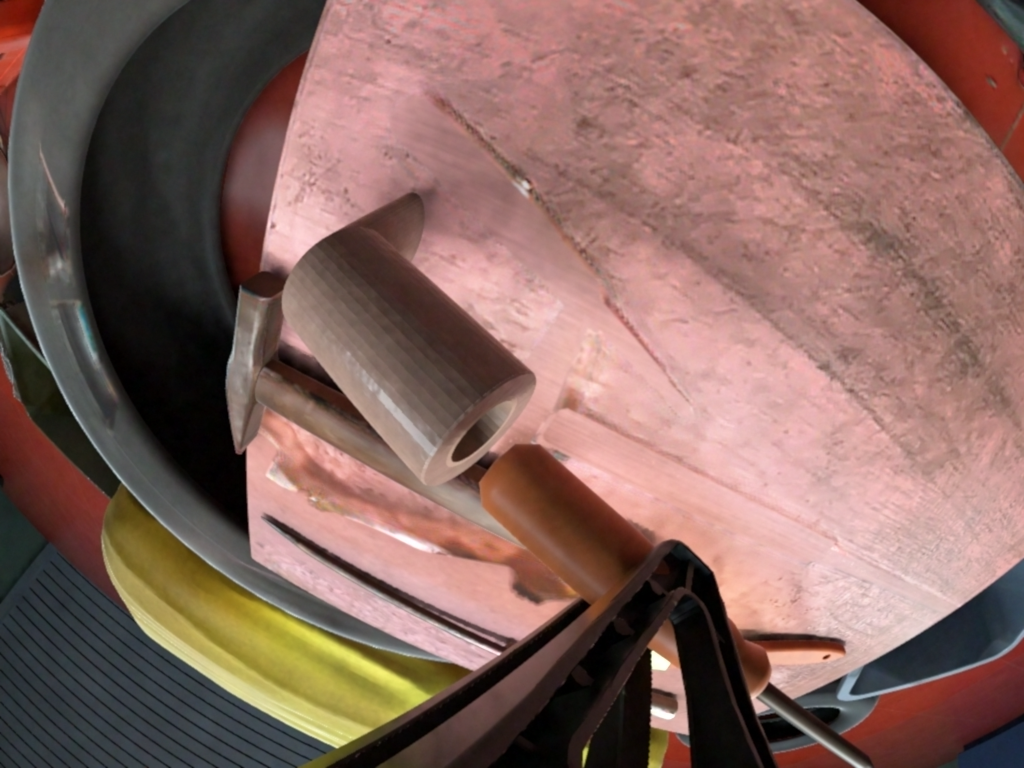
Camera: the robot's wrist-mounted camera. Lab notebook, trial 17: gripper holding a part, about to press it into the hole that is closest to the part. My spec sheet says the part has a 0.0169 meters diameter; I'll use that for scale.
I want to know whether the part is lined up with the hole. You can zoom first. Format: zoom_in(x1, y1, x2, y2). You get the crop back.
zoom_in(290, 290, 650, 650)
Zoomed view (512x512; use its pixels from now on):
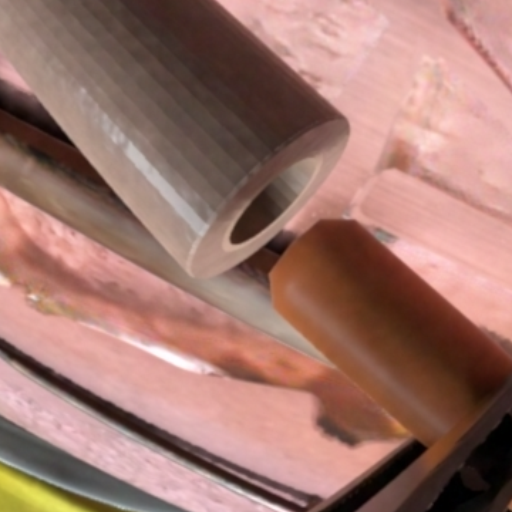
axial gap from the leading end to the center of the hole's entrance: 9.0 mm
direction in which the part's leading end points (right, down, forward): [-0.74, -0.67, 0.06]
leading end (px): (291, 243)

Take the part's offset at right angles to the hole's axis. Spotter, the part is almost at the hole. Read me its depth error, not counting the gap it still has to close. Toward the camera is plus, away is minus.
+12.5 mm
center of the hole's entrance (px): (273, 202)

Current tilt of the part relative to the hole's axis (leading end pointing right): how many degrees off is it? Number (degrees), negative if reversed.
-2.4
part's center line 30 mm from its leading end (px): (455, 388)

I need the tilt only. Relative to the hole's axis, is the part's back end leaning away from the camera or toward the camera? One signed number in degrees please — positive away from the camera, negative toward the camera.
13.0

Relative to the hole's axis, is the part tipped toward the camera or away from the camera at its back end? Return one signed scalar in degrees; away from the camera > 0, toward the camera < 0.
13.0
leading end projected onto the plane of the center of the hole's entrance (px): (245, 196)
